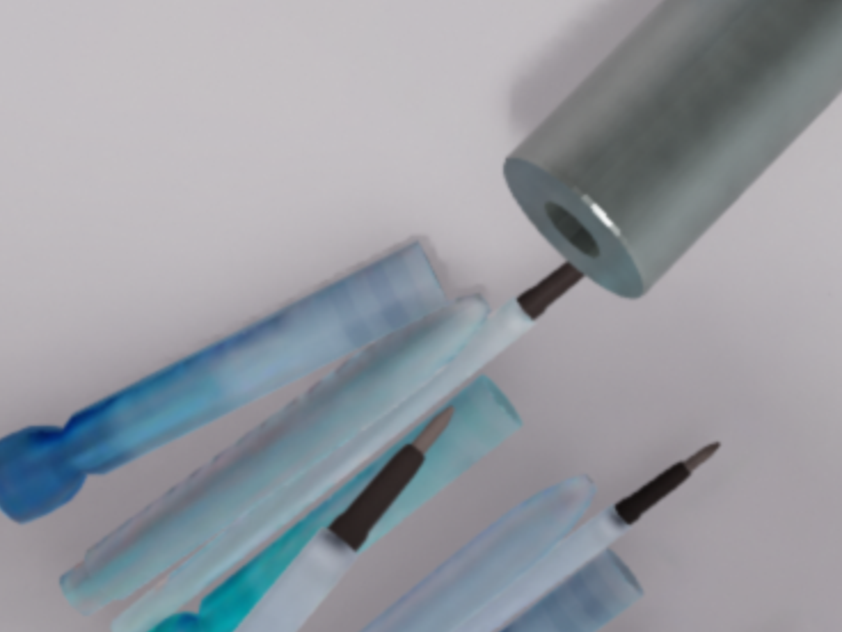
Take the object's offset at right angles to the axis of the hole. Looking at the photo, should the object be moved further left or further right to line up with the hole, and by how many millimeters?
Further left, 5 mm

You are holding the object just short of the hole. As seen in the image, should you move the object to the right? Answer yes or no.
No

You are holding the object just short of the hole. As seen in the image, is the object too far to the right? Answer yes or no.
Yes

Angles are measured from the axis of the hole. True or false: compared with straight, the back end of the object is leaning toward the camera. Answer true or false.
true

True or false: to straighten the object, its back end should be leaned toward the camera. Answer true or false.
false

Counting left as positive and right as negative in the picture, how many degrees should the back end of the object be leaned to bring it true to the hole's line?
4°

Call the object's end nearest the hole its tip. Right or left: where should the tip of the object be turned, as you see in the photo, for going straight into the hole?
right
